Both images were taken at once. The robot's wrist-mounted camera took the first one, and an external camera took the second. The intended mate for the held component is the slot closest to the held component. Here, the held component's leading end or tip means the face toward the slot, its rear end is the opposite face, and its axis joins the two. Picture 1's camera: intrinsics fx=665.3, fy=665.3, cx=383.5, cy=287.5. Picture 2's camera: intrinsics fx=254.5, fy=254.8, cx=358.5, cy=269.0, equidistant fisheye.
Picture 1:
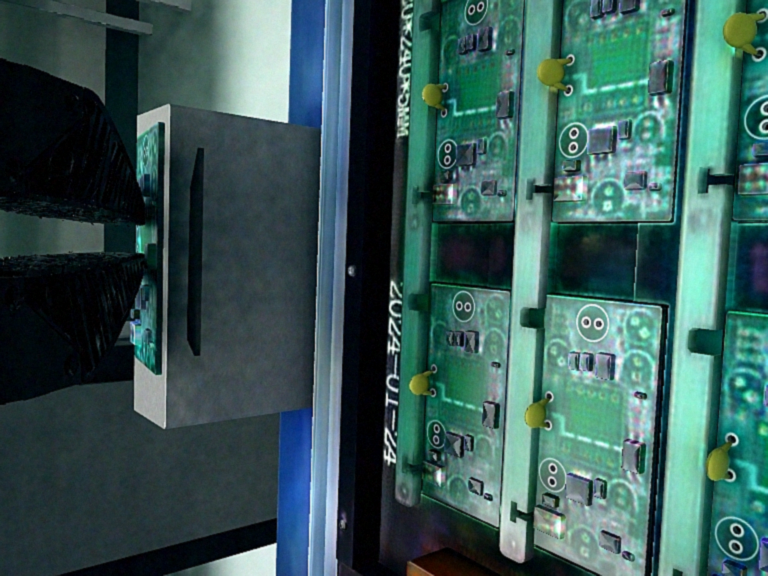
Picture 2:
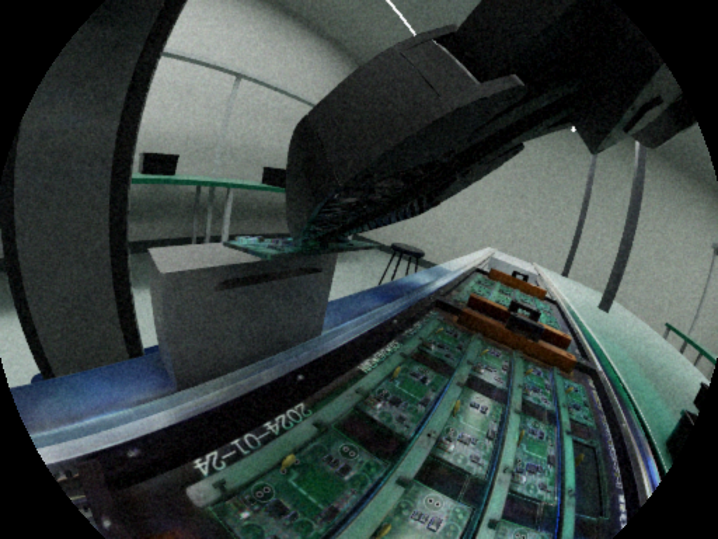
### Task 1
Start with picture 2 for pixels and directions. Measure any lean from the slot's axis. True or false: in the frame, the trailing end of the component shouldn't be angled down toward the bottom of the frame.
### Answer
False
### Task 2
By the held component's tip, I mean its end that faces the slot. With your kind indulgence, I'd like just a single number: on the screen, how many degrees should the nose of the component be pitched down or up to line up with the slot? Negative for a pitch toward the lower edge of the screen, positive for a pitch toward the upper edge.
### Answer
+8°
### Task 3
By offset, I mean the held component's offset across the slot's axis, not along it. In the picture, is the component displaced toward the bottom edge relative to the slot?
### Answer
No
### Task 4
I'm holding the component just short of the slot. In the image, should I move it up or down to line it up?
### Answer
down
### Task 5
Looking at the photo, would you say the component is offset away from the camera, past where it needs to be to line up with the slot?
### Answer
No
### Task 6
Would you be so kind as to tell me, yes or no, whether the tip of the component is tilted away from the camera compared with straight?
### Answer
Yes
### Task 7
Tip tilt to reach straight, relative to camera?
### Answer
4° toward the camera.
